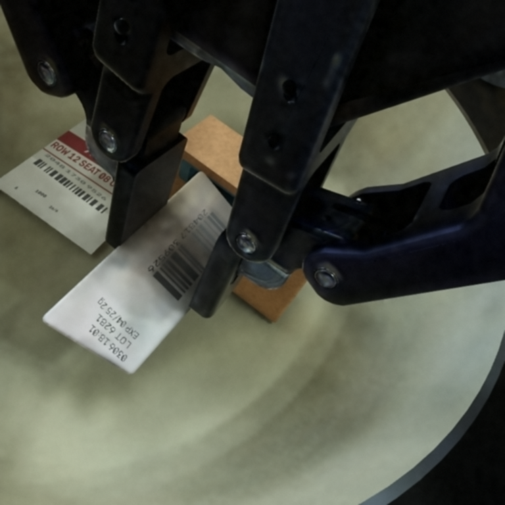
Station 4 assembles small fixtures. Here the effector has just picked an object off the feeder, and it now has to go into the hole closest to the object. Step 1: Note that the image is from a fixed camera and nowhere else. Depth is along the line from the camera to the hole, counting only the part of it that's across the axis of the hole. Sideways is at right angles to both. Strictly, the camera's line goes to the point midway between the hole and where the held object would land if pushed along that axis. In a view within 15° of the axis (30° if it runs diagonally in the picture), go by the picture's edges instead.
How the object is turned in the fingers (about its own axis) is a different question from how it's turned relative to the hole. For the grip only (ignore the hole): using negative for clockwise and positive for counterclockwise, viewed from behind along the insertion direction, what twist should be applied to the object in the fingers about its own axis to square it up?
21°
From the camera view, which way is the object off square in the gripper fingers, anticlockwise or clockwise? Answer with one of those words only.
clockwise
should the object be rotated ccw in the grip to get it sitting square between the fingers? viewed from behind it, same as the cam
yes
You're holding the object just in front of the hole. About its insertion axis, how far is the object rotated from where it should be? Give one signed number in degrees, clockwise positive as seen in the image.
+24°
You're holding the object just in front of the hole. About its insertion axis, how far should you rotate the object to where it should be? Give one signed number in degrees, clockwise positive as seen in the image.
-24°
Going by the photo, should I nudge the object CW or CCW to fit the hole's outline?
Nudge it 24° CCW.
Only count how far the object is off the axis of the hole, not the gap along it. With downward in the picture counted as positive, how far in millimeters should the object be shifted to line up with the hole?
-0.6 mm
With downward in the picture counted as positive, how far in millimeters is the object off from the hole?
+0.6 mm
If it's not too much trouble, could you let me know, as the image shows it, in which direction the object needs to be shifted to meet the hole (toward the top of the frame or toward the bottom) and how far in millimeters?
Toward the top of the frame, 0.6 mm
